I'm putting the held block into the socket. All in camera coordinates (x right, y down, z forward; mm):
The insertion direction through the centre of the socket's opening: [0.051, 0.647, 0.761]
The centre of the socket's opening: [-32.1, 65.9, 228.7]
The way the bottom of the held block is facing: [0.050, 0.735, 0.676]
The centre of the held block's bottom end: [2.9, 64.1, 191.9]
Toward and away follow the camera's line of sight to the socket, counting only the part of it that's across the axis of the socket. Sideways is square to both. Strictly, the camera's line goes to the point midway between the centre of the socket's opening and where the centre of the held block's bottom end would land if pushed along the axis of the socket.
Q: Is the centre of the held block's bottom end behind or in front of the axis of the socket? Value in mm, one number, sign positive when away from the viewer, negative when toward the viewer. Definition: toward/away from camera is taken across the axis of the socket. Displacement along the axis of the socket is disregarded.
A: -31.6

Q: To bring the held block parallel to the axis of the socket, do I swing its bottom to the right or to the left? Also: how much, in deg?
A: Right, 2 degrees

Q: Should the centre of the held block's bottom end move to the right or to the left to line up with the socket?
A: Left

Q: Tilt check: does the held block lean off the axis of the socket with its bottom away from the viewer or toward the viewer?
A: Toward
